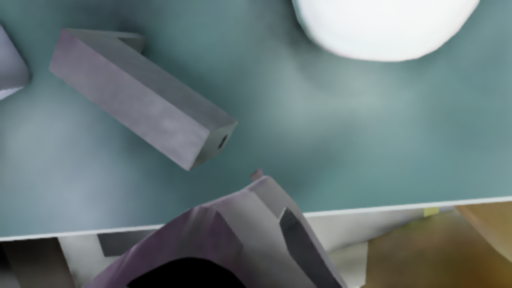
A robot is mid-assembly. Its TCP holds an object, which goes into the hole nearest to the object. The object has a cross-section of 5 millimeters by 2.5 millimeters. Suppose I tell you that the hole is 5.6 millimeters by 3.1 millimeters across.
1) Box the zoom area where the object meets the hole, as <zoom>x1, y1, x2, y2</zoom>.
<zoom>190, 110, 290, 210</zoom>
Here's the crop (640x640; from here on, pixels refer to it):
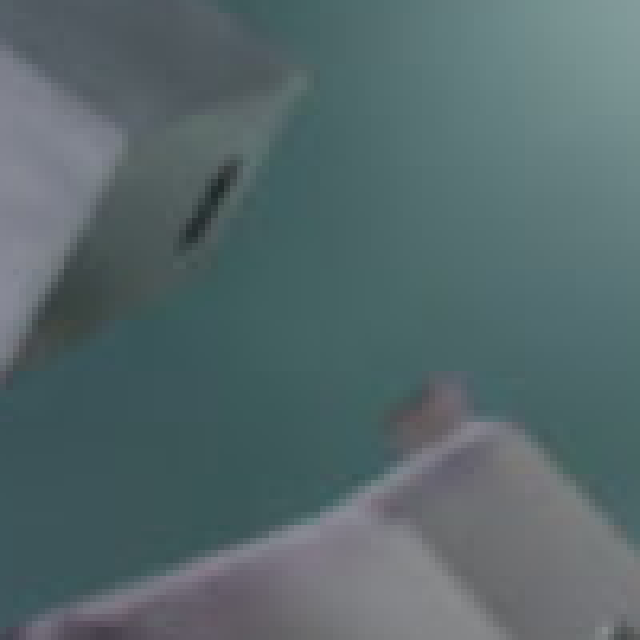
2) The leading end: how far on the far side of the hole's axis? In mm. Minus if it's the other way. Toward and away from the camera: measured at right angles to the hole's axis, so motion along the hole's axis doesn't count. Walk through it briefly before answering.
Leading end at [418, 396], hole at [210, 204]
Gap along the axis ≈ 13.8 mm
Pushed straight in, it lands at [198, 242]
Its miss has a component of 12.2 px away from the camera
Scale that way ≈ 4.46 px/mm
Offset = 12.2 / 4.46 = 2.7 mm
Answer: +2.7
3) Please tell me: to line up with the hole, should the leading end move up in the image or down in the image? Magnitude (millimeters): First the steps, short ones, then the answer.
Leading end at [418, 396], hole at [210, 204]
Gap along the axis ≈ 13.8 mm
Pushed straight in, it lands at [198, 242]
Its miss has a component of 38.2 px down in the image
Scale that way ≈ 19.89 px/mm
Offset = 38.2 / 19.89 = 1.9 mm
Answer: Up, 1.9 mm
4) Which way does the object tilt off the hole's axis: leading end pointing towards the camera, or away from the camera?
Away
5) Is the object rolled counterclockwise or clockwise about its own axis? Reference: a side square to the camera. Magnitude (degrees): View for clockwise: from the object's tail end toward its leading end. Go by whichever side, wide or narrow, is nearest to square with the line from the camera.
Can't tell exactly from this view: probably between 2 degrees counterclockwise and 33 degrees counterclockwise. A closer look or another angle would help.
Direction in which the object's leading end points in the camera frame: [-0.53, -0.80, 0.27]
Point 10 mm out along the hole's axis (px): [373, 318]
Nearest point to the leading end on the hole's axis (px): [436, 361]
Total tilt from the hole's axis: 23 degrees
